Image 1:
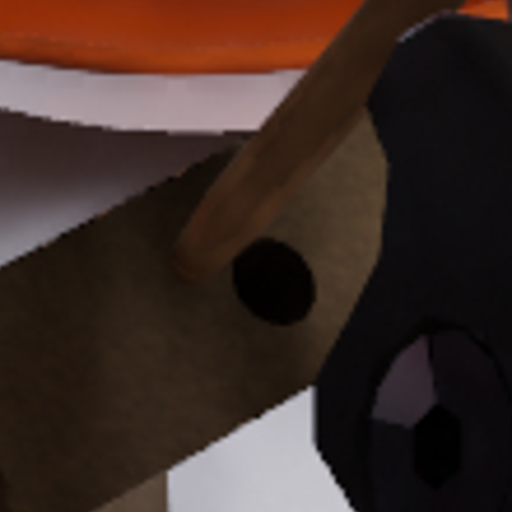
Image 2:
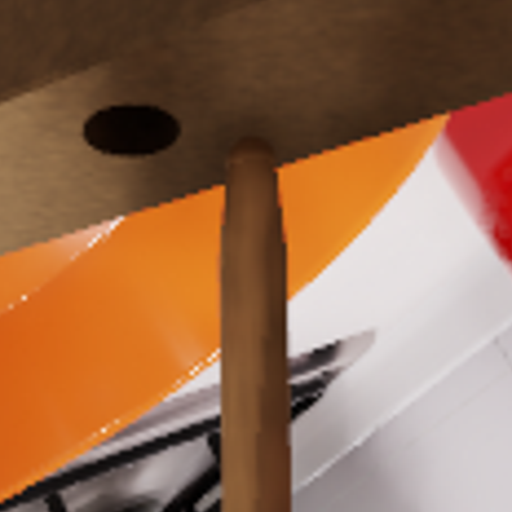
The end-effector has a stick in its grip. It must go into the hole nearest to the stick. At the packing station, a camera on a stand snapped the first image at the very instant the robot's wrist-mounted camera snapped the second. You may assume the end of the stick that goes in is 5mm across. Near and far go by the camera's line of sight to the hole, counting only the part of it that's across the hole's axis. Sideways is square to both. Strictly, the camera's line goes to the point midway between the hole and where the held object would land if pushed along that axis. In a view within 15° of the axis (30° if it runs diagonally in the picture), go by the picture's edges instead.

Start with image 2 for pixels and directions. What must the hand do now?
Swing the stick's rear end 16 deg toward the camera, pivoting on its leading end. Shift the stick 8.6 mm left. Then guide it straight in.
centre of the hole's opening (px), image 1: [273, 281]
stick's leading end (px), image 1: [181, 274]
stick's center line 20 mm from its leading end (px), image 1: [318, 113]
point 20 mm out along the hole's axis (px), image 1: [435, 192]
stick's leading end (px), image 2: [250, 135]
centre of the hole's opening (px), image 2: [131, 131]
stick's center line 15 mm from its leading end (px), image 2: [254, 348]
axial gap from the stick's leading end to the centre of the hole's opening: 1.1 mm
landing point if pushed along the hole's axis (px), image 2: [250, 122]
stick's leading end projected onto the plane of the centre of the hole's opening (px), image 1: [174, 279]
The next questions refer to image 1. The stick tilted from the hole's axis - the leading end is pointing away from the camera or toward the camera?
toward
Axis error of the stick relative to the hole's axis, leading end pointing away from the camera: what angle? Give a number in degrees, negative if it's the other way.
-8
